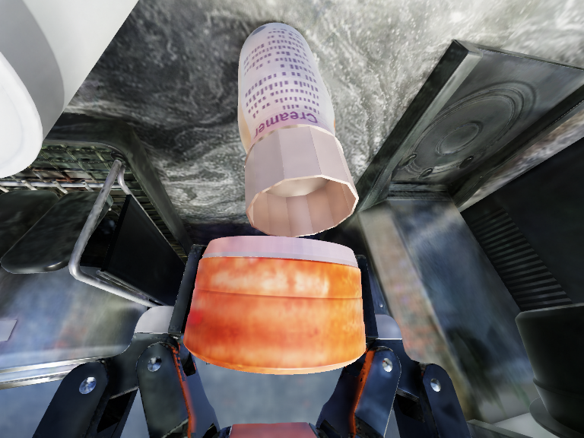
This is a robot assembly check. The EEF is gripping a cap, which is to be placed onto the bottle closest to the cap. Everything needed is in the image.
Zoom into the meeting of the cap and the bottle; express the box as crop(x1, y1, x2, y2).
crop(110, 70, 400, 360)
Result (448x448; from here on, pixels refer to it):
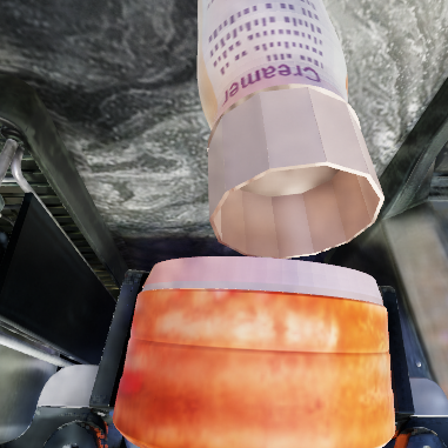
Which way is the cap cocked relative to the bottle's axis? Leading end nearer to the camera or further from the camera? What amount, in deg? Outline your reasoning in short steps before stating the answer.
If it were straight, the cap would be seen about 68° from end-on
It's seen about 82° from end-on
Its rear end leans 82 - 68 = 14° further from the camera, so its leading end points nearer to the camera
=> nearer, 14 deg
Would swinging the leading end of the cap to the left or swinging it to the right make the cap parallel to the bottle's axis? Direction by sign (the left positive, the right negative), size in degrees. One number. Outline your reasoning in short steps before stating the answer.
Leading end at x=265, y=279
30 mm back along its center line: x=258, y=385
If it were straight, that would be at x=276, y=385
The difference has a component of 20.7 px to the left
At about 3.67 px/mm, that's 20.7 / 3.67 = 5.6 mm
Its rear end leans asin(5.6 / 30) = 11° that way, so its leading end points to the right
=> 11
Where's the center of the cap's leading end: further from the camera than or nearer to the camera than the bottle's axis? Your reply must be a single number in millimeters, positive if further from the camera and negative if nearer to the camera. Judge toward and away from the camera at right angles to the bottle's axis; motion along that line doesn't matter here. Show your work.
Leading end at x=265, y=279, bottle at x=297, y=221
Gap along the axis ≈ 25.8 mm
Pushed straight on, it lands at x=257, y=210
Its miss has a component of 16.1 px nearer to the camera
Scale that way ≈ 1.48 px/mm
Offset = 16.1 / 1.48 = 10.9 mm
=> -10.9
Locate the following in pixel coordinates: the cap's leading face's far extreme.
x=275, y=291
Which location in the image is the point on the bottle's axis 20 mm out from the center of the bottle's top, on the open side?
x=305, y=269
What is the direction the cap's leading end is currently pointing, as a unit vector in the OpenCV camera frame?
[0.05, -0.96, 0.29]
